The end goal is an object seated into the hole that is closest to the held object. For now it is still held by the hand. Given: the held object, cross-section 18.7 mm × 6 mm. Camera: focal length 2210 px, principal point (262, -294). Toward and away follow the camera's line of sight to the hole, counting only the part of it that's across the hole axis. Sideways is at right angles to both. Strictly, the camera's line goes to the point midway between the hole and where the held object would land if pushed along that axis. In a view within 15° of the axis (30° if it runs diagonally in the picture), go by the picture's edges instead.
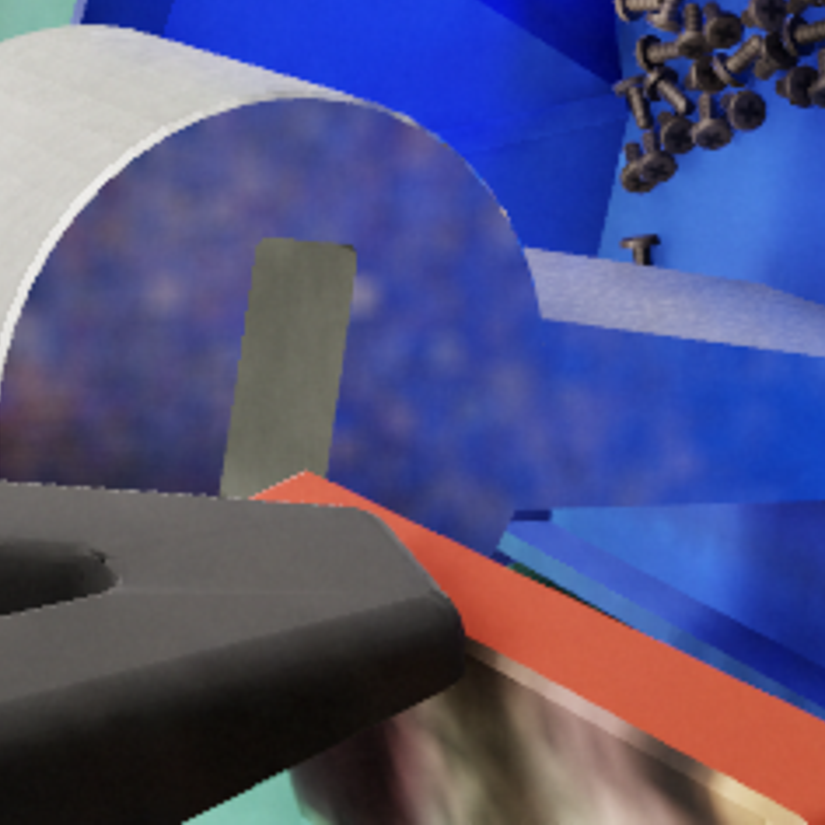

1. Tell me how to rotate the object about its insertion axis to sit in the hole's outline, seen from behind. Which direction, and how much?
Clockwise, 24 degrees

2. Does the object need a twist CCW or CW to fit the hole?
It needs a 24° twist CW.

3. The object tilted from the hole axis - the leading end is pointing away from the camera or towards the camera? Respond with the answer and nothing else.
Towards

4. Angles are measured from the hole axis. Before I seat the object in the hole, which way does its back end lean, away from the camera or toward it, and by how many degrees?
Away from the camera, by 2 degrees.

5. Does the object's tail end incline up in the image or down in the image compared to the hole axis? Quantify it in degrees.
Up, 4°

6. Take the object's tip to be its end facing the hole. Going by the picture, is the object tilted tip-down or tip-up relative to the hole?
tip-down

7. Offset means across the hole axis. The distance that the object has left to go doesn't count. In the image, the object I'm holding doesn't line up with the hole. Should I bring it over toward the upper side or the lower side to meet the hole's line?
upper

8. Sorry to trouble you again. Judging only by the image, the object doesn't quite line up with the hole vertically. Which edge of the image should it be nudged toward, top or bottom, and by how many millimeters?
Top, 10 mm
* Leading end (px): (300, 639)
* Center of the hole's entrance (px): (285, 403)
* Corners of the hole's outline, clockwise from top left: (257, 236), (359, 245), (312, 568), (208, 566)
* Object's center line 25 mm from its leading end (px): (566, 804)
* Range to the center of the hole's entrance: 14.2 cm
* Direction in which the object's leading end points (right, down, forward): [-0.49, 0.06, 0.87]
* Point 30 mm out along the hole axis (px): (548, 565)
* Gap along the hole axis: 8 mm
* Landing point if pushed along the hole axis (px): (240, 589)
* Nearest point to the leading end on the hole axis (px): (347, 441)
